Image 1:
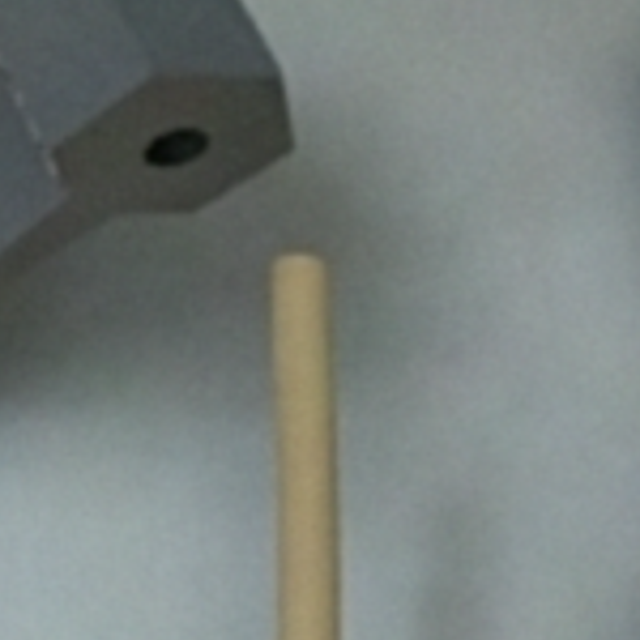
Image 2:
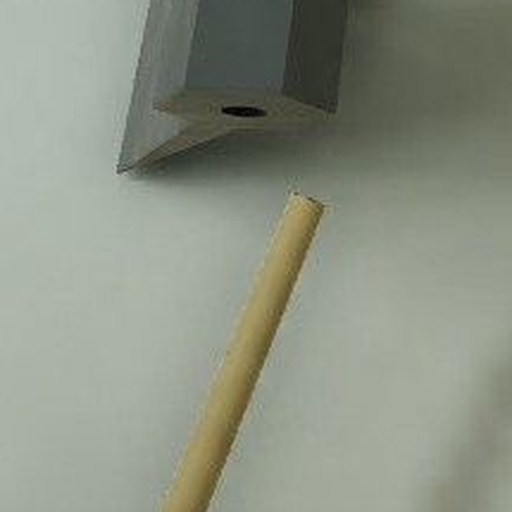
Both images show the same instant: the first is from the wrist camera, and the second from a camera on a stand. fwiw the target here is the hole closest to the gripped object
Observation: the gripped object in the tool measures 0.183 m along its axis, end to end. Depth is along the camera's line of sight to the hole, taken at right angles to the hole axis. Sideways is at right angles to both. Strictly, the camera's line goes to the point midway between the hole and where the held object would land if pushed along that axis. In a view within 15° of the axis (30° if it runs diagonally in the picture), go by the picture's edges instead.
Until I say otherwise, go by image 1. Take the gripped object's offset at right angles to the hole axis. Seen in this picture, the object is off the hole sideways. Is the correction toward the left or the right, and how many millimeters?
Toward the left, 4.4 mm
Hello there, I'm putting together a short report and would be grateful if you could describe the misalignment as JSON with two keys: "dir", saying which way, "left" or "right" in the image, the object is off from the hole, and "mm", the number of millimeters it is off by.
{"dir": "right", "mm": 4.4}
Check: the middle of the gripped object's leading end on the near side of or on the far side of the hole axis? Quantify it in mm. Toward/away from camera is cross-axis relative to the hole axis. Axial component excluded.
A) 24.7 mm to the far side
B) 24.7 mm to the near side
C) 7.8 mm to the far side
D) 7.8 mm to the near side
C
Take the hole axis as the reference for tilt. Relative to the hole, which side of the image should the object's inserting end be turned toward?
Left
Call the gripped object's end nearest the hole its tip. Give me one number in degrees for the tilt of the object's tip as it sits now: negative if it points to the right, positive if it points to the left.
-19.4°
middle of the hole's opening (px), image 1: (176, 148)
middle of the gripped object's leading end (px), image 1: (299, 268)
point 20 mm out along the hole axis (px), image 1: (279, 365)
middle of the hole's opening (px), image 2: (244, 111)
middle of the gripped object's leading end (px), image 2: (308, 198)
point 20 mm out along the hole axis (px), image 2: (217, 292)
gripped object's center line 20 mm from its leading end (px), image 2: (237, 375)
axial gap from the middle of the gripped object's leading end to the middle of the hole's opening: 9.2 mm
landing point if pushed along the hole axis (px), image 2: (318, 121)
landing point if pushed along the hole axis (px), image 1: (253, 175)
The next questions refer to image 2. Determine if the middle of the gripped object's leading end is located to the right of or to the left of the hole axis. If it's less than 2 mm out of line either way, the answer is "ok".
right
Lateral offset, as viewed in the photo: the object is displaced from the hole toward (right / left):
Right
